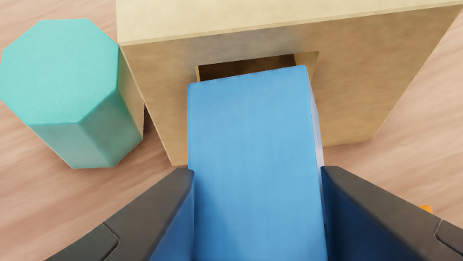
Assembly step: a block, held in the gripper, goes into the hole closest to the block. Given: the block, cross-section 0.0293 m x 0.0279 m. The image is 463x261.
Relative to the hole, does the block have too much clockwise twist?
No.
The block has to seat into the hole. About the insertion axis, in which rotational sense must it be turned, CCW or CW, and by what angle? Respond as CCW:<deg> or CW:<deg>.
CW:14
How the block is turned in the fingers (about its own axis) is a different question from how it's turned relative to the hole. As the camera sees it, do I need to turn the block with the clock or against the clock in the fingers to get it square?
with
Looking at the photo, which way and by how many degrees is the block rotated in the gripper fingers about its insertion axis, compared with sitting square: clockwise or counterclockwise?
counterclockwise, 16°
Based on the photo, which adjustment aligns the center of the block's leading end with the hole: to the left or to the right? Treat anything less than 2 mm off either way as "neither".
neither
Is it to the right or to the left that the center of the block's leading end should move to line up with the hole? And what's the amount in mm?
0.0 mm
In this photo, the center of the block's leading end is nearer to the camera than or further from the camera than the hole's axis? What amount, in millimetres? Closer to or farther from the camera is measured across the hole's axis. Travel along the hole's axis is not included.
Further, 0.6 mm
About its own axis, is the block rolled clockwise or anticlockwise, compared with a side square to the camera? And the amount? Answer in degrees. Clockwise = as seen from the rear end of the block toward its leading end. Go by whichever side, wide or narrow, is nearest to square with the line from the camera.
Anticlockwise, 10°
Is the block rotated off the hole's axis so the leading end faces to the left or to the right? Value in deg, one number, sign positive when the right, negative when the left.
5
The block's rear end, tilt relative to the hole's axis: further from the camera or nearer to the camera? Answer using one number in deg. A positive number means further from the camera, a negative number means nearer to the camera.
1
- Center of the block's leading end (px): (257, 98)
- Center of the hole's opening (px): (255, 88)
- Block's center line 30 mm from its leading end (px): (265, 215)
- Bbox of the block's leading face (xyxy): [186, 62, 318, 125]
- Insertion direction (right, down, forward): [-0.13, -0.92, 0.38]
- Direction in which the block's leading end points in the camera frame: [-0.04, -0.93, 0.36]
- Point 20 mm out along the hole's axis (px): (268, 162)
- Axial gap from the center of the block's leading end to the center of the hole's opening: 2.5 mm
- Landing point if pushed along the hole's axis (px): (256, 89)
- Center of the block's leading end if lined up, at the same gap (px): (257, 97)
